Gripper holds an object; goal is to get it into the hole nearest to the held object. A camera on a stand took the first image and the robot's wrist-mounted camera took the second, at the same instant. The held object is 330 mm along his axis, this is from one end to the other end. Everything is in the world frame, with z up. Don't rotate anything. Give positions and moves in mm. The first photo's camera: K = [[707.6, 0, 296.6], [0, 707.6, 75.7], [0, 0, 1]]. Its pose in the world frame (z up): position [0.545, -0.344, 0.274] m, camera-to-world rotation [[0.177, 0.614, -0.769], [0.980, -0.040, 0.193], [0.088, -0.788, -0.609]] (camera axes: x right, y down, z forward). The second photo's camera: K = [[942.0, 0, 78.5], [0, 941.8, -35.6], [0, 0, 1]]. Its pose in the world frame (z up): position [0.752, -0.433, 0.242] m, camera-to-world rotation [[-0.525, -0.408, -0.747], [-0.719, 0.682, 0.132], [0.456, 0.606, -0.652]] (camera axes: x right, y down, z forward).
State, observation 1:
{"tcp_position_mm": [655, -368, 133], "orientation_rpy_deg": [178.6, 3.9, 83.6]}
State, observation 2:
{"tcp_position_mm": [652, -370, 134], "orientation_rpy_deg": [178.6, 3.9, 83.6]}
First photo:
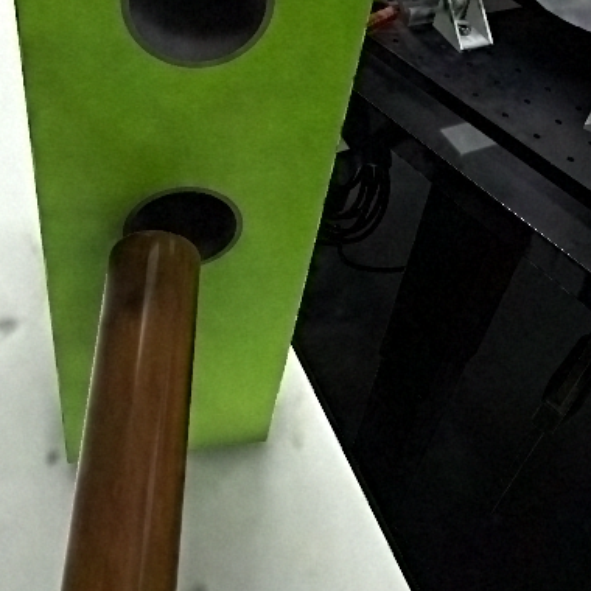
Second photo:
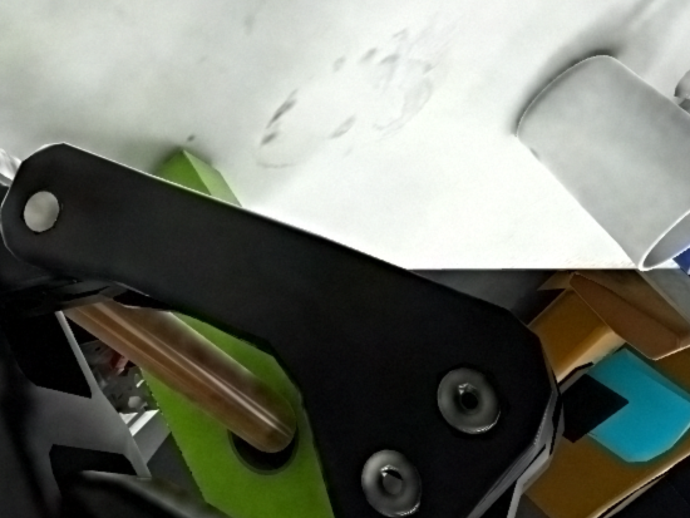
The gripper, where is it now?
[652, -370, 134]
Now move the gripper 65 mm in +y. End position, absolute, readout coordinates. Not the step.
[652, -305, 134]
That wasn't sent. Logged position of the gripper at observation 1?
[655, -368, 133]
